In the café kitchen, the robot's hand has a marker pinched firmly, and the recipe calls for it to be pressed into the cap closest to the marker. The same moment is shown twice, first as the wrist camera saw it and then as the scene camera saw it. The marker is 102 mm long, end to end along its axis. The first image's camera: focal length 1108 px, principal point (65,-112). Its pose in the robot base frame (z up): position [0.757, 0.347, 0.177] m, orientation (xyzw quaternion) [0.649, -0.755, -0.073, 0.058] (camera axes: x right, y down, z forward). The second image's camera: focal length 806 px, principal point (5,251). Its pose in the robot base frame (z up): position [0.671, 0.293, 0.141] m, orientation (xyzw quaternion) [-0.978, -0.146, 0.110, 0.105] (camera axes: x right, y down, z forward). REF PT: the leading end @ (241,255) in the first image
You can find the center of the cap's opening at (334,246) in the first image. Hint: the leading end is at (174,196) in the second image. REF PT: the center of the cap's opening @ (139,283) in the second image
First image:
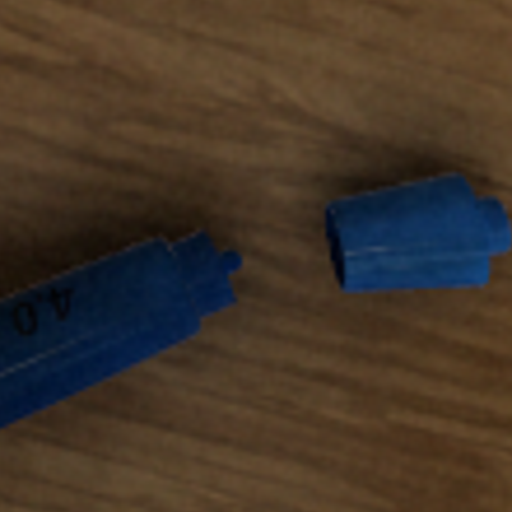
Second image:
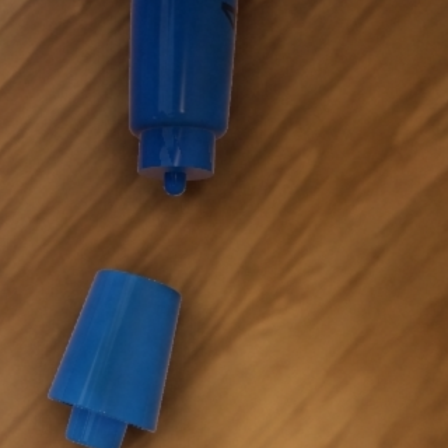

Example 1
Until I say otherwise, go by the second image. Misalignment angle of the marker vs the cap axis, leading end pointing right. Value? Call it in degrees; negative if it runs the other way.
+13
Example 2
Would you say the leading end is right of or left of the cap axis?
Right
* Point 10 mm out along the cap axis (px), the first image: (273,254)
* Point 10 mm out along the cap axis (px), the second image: (156,227)
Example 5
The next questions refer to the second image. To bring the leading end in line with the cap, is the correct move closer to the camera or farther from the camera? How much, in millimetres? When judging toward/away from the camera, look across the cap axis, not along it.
1.8 mm farther
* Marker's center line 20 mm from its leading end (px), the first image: (127,306)
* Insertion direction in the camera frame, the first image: [0.99, -0.15, -0.03]
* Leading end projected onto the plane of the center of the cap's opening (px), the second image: (148,284)
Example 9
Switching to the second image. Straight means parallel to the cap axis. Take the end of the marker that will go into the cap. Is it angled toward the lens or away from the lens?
Away from the lens
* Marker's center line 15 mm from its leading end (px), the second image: (178,106)
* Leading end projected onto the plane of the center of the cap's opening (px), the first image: (336,242)
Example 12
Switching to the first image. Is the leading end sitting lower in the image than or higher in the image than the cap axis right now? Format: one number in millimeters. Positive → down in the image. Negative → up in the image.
-0.5
